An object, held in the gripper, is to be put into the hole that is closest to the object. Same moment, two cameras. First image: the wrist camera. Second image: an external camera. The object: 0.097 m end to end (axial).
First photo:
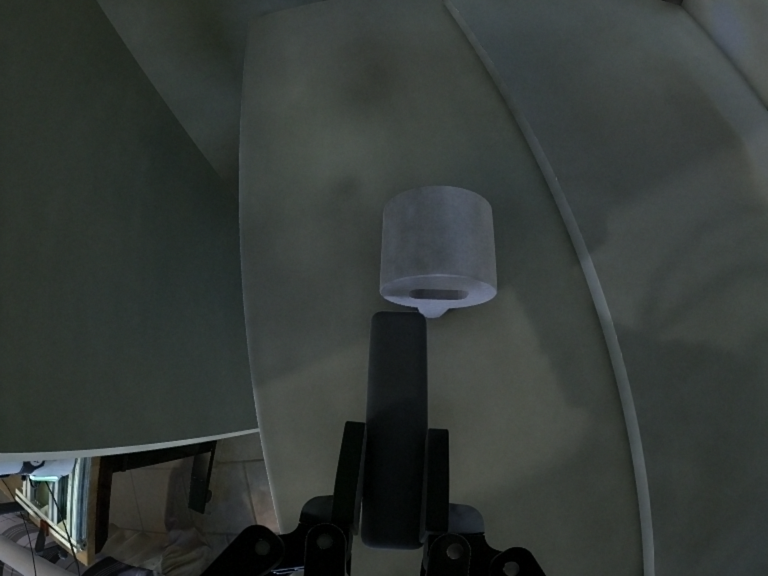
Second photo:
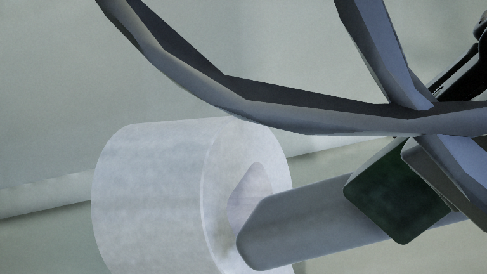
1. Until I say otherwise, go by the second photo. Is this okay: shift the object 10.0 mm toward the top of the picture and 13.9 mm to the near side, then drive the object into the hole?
Not yet. That move goes the wrong way. Tilt the object's tail end 11° toward the bottom of the picture and 6° to the far side, pivoting on its leading end. Shift the object 10.0 mm toward the top of the picture and 13.9 mm to the far side. Then slide it straight in.
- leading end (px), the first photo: [398, 314]
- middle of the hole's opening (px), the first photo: [438, 294]
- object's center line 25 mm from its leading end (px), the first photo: [397, 369]
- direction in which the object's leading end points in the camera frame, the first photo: [0.03, -0.87, 0.49]
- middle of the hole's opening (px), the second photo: [250, 201]
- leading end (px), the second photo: [252, 236]
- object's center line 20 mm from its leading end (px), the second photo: [308, 221]
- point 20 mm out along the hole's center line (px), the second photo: [308, 199]
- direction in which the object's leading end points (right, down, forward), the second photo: [-0.76, 0.25, 0.60]
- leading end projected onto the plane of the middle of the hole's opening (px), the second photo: [226, 237]
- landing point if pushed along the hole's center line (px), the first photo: [399, 293]

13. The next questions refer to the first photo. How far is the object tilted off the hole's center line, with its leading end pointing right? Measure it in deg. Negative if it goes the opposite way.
-2

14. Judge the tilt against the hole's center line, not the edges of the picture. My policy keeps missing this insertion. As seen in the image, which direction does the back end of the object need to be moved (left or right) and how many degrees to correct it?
Left, 2 degrees

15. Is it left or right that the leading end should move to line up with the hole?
right

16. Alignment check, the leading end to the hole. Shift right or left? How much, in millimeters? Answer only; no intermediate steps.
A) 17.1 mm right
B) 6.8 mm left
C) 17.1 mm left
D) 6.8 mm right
A
